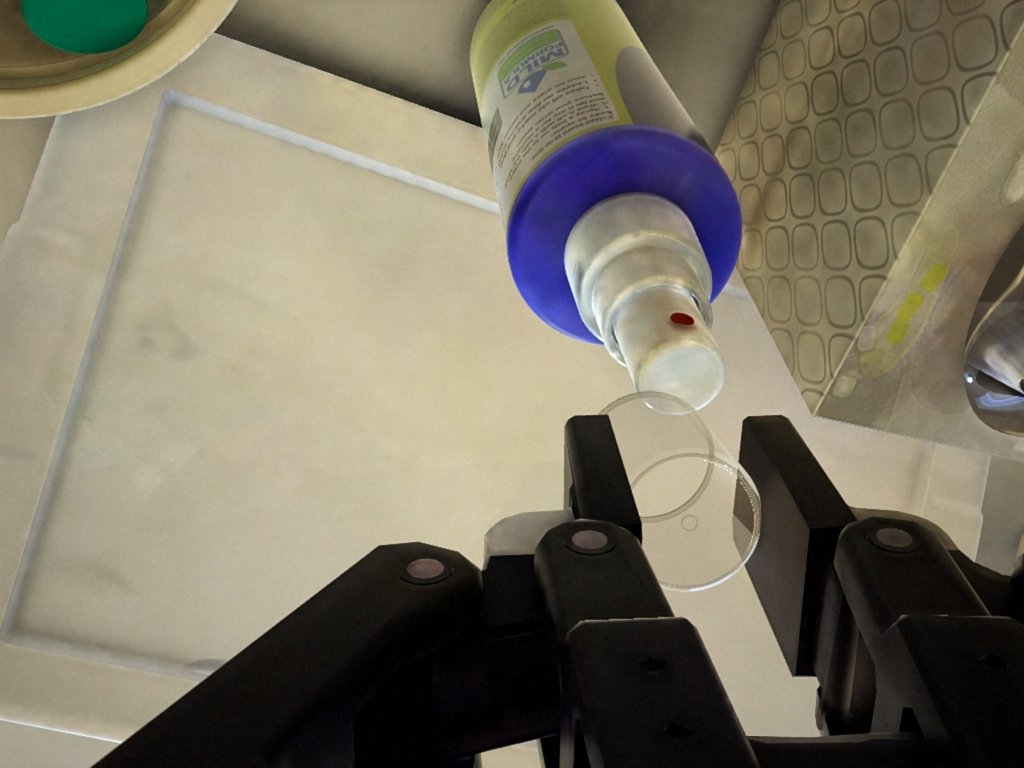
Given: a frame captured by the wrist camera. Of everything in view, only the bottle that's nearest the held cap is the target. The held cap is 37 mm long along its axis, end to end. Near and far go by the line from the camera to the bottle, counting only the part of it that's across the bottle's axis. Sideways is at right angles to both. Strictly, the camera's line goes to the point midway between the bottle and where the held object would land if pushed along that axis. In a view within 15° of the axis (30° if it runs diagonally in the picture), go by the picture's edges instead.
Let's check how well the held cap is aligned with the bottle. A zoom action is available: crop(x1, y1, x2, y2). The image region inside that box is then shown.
crop(390, 150, 970, 730)
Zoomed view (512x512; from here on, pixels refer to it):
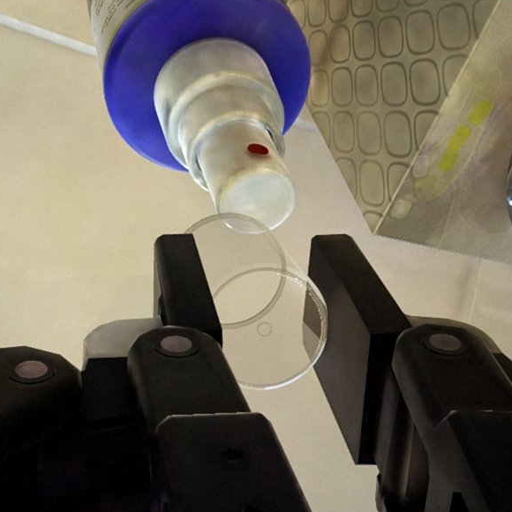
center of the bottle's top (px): (257, 202)
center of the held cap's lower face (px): (227, 271)
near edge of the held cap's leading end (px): (205, 217)
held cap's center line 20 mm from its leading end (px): (245, 299)
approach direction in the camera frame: [-0.09, -0.54, 0.83]
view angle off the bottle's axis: 36°
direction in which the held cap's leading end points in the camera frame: [-0.04, -0.19, 0.98]
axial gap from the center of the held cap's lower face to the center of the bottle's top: 9.3 mm
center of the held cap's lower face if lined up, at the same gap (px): (268, 229)
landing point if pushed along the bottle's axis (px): (218, 243)
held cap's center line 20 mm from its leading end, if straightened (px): (249, 338)
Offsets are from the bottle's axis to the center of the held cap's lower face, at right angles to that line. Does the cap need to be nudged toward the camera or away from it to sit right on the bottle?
Toward it
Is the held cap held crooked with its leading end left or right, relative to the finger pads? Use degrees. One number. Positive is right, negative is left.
-1
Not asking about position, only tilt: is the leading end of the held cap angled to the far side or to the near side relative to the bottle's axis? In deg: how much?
far side, 22°
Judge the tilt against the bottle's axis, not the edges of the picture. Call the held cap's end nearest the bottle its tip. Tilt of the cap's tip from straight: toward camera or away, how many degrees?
Away, 22°
